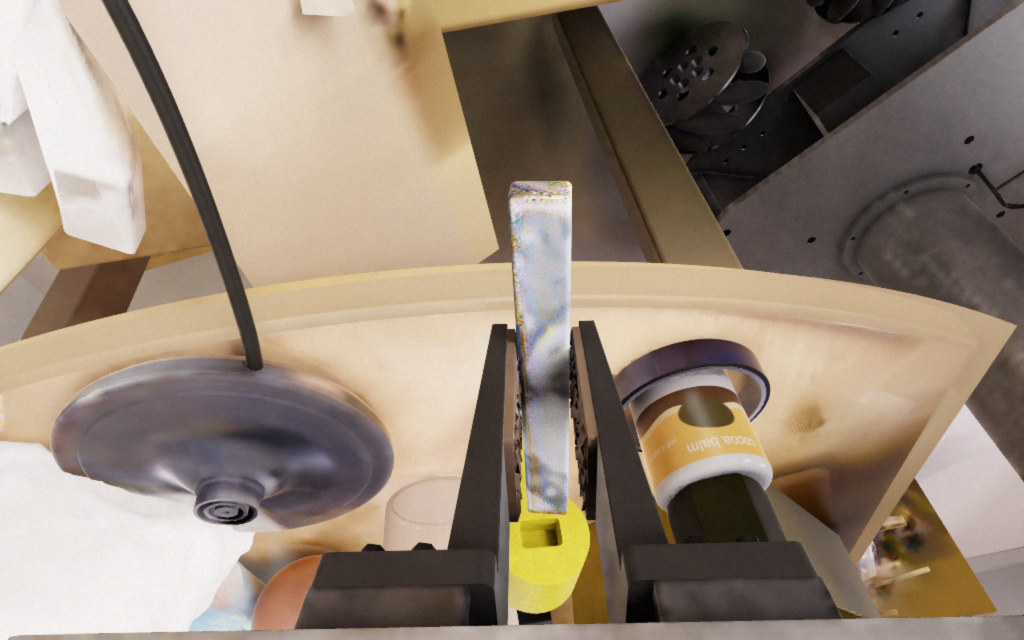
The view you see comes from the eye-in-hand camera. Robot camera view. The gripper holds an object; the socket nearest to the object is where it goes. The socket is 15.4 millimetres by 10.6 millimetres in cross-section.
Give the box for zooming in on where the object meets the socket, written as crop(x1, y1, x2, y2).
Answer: crop(430, 400, 610, 580)
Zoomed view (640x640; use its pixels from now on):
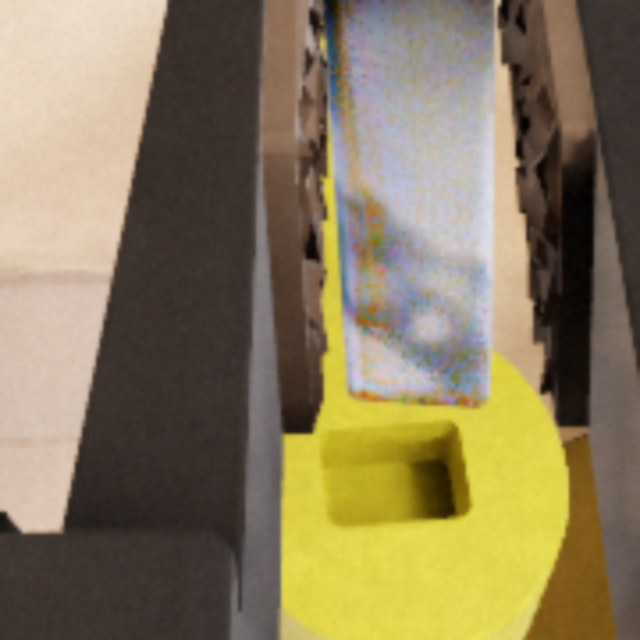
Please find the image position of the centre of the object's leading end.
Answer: [419, 369]
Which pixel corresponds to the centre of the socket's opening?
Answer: [394, 473]
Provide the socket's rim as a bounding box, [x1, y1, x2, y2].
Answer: [317, 419, 474, 528]
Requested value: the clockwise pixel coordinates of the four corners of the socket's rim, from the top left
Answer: [317, 430], [457, 419], [474, 516], [329, 528]
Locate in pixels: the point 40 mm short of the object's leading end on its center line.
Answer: [413, 95]
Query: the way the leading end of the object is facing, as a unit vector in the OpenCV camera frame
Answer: [0.05, 0.77, 0.63]
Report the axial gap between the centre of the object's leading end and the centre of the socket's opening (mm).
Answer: 28 mm
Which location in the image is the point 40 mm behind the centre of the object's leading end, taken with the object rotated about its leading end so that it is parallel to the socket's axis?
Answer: [471, 151]
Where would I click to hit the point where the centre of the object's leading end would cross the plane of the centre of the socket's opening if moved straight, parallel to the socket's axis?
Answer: [392, 487]
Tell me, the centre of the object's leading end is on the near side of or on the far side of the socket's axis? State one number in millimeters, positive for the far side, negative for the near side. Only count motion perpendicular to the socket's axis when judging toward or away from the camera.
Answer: -2
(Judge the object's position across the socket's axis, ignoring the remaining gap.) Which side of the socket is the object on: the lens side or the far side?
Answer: the lens side
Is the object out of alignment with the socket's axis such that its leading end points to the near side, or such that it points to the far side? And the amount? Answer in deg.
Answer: Near side, 6°
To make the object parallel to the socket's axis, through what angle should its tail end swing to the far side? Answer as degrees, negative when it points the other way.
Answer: -6
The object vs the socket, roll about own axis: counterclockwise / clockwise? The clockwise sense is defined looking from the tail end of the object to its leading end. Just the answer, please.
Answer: Clockwise
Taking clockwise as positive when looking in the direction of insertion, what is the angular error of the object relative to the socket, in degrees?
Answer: 12°
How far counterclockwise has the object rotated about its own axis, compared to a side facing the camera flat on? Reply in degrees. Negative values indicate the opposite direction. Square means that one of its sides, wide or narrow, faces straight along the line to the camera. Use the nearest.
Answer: -4
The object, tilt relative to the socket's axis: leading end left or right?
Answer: Right
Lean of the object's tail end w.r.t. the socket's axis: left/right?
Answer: Left
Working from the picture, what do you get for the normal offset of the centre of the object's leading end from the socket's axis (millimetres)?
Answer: 2 mm
